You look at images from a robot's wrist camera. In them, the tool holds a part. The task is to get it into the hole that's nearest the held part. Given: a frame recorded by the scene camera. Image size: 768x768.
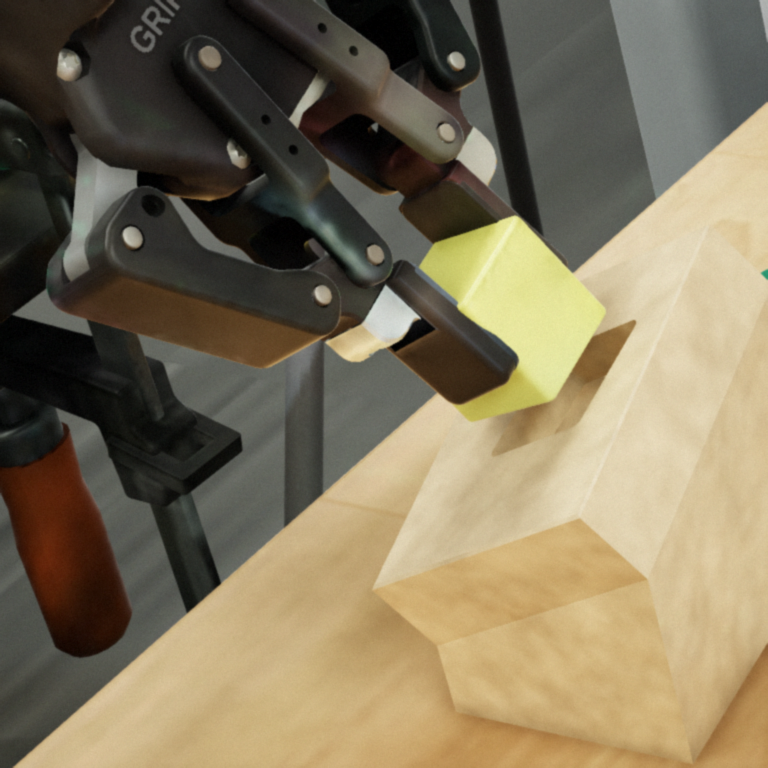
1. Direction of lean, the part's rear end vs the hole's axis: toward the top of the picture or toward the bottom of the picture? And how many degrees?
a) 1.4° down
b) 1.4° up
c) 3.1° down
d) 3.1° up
d
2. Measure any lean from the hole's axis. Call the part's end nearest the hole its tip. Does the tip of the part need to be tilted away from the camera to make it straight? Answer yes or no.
no
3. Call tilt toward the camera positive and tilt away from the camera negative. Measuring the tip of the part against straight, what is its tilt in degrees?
-4.9°
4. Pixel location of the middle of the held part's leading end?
(538, 367)
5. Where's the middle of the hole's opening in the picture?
(563, 388)
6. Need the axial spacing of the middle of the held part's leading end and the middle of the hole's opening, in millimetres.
8 mm
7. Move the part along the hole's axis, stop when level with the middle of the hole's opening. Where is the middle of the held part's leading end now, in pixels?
(562, 389)
